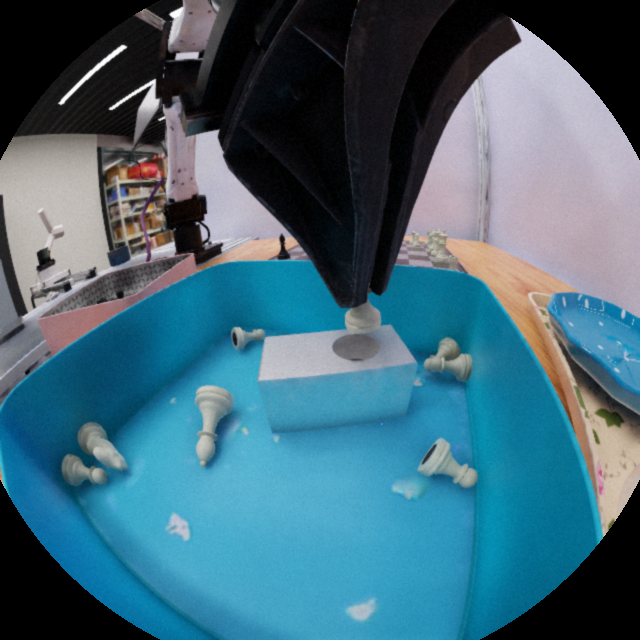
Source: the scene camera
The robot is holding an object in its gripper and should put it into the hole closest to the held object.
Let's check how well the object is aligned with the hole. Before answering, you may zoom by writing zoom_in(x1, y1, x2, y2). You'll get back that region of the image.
zoom_in(320, 280, 420, 380)
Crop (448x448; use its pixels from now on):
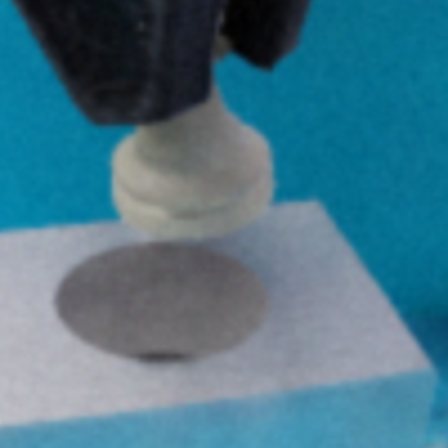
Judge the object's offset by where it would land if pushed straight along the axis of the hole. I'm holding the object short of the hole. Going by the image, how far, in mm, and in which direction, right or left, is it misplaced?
2.9 mm, right
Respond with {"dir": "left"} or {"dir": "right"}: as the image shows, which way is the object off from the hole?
{"dir": "right"}
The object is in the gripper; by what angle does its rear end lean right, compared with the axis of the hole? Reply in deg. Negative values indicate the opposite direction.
-5
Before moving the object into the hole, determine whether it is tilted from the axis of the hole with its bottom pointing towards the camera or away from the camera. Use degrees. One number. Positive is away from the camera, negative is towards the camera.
4
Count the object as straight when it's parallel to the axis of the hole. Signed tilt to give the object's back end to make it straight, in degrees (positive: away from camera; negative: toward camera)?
+4°
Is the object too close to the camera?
No.
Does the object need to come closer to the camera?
Yes.
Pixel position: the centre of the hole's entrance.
(162, 297)
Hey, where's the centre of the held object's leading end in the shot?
(193, 195)
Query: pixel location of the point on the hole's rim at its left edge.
(55, 293)
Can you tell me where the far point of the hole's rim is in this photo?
(165, 242)
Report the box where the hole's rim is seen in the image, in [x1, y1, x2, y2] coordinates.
[55, 242, 268, 362]
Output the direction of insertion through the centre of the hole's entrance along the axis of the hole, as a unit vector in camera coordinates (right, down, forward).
[0.06, 0.88, 0.46]
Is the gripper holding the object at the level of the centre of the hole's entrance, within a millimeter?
no
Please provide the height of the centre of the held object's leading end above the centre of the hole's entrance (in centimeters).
0.77 cm
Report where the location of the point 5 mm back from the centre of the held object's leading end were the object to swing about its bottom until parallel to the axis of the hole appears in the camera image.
(194, 150)
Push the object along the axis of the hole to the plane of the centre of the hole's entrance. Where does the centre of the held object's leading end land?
(191, 260)
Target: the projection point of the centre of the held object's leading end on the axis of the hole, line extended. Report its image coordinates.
(163, 230)
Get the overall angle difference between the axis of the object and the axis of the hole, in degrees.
7 degrees
